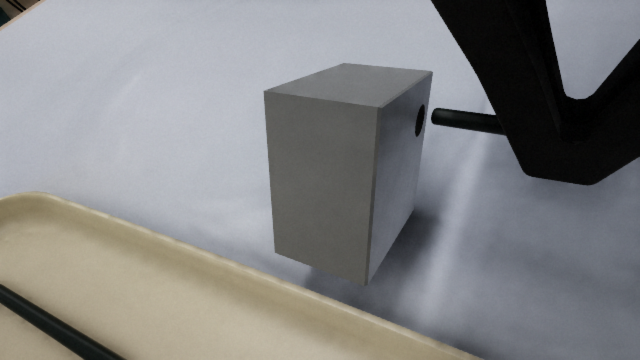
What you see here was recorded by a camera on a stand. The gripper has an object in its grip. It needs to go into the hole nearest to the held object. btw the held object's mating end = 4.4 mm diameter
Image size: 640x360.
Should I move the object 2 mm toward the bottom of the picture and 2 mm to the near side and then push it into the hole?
Yes. It's already straight, so go ahead.
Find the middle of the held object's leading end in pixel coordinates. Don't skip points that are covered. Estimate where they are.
(432, 115)
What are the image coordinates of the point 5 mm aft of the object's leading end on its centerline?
(452, 118)
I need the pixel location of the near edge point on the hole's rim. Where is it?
(416, 120)
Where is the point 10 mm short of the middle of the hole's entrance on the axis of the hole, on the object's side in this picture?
(460, 126)
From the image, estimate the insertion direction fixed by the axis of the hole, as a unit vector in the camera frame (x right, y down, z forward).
[-0.88, -0.22, 0.43]
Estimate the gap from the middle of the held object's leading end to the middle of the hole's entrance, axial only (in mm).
2 mm
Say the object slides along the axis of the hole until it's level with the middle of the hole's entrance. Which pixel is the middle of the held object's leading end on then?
(422, 114)
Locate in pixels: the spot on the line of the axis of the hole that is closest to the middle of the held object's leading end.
(429, 122)
